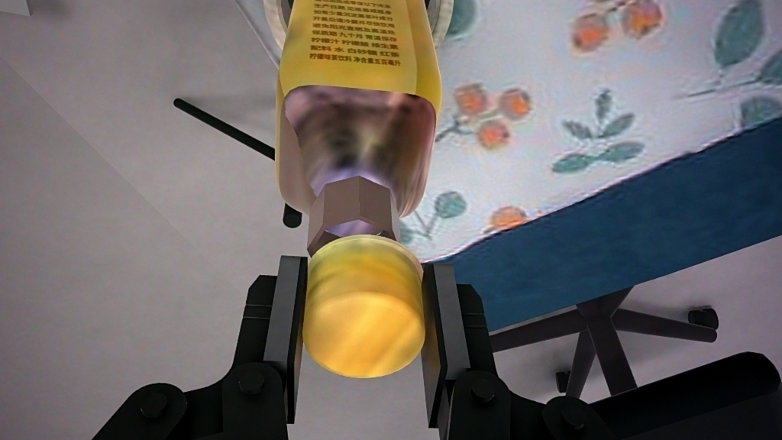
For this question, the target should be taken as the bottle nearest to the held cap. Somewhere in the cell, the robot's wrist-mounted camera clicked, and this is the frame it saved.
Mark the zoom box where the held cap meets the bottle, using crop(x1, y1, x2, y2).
crop(270, 210, 490, 430)
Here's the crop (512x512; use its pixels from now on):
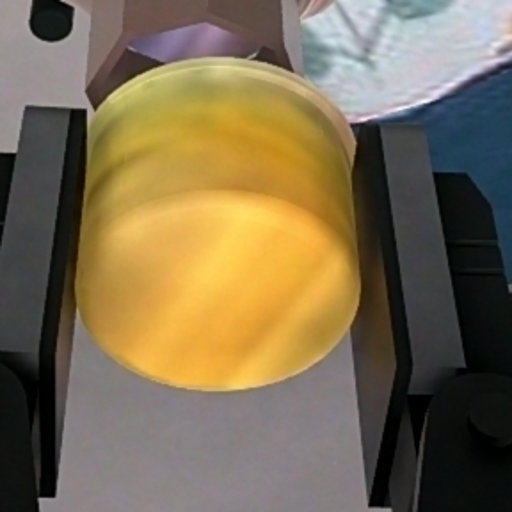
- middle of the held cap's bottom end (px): [218, 162]
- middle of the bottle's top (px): [196, 98]
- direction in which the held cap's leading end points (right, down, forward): [-0.03, -0.62, 0.79]
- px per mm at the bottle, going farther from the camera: 6.2
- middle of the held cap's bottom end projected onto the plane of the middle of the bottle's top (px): [218, 109]
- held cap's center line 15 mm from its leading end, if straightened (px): [219, 257]
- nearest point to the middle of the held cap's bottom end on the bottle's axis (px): [195, 150]

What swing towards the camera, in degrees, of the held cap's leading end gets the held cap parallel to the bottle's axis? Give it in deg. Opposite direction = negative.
1

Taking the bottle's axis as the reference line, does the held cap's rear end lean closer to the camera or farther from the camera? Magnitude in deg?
1° closer

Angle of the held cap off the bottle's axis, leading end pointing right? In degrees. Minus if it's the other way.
0

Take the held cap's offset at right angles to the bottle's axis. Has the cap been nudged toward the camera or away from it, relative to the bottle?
Away from it

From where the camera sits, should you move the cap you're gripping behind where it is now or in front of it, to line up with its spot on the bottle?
In front
